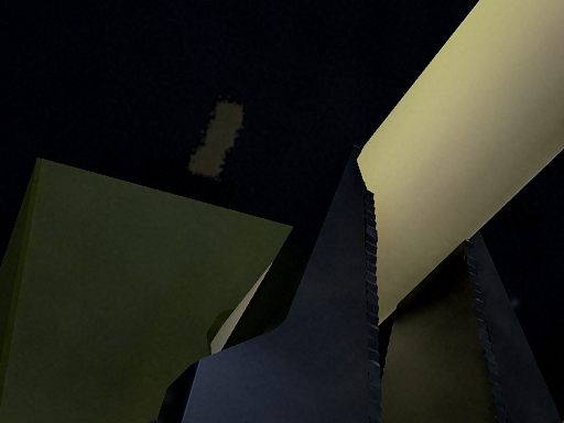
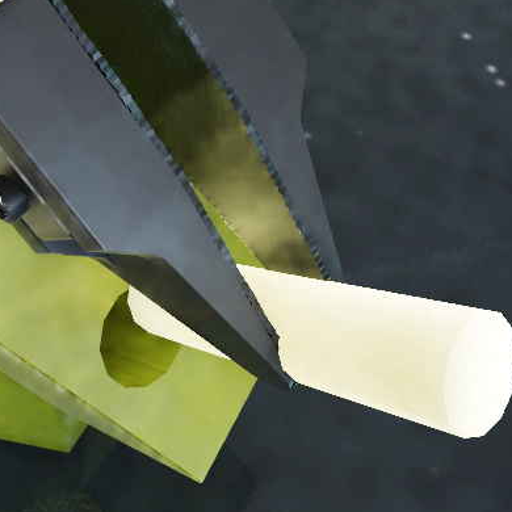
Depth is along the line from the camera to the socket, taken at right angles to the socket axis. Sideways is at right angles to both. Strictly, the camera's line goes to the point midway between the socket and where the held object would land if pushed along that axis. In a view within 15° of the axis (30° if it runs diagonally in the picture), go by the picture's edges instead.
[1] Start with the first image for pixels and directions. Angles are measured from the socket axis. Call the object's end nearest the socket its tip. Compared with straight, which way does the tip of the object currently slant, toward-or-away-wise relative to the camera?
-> Away from the camera
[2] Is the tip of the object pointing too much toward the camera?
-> No
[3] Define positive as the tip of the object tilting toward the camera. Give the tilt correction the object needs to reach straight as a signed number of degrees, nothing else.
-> 4
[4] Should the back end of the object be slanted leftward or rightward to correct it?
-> It should be slanted leftward.
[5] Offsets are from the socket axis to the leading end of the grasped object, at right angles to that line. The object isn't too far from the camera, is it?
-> No, it isn't.
